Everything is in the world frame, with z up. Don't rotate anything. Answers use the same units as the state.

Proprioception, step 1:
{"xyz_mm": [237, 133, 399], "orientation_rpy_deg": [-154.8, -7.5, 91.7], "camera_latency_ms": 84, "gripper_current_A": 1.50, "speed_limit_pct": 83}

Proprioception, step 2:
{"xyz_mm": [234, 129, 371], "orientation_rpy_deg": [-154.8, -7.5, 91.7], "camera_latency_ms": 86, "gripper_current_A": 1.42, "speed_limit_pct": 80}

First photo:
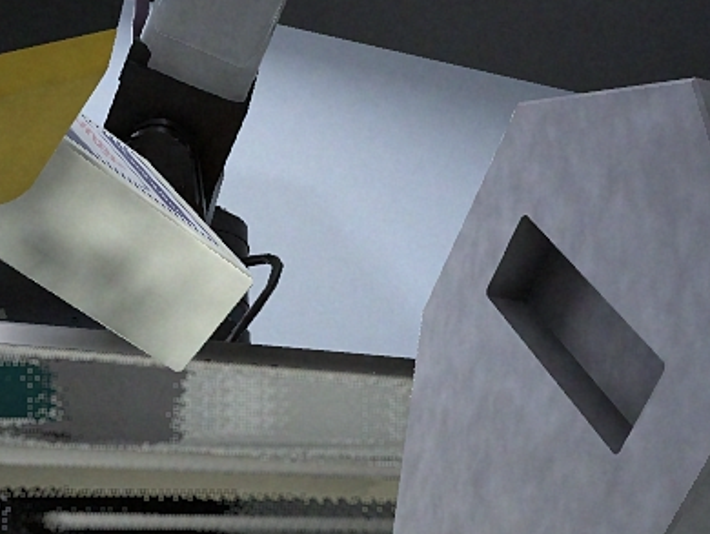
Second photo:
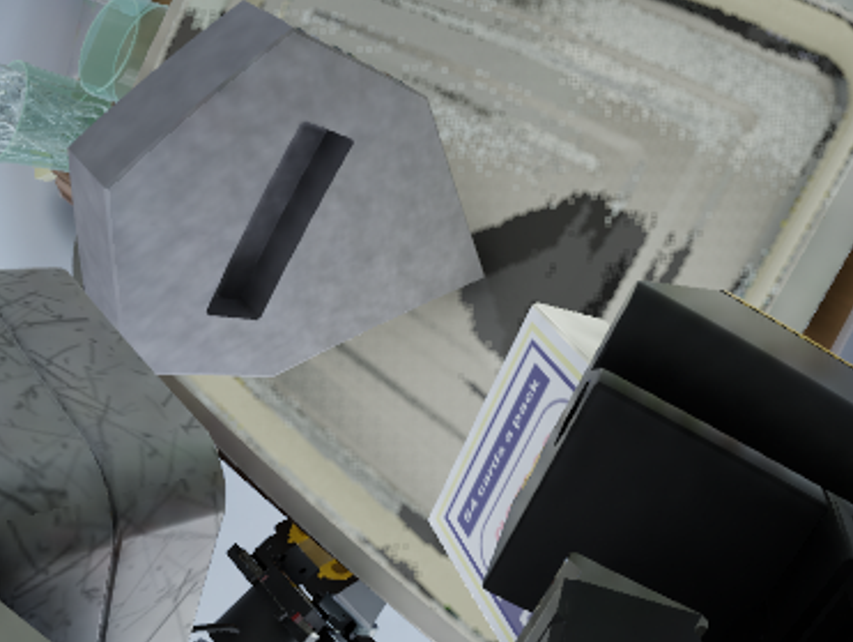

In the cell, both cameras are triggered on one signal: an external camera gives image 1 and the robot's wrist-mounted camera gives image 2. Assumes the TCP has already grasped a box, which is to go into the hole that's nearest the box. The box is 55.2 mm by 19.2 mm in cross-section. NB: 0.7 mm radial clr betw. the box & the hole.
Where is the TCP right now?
[234, 129, 371]
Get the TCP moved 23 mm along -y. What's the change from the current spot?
[0, -23, 0]
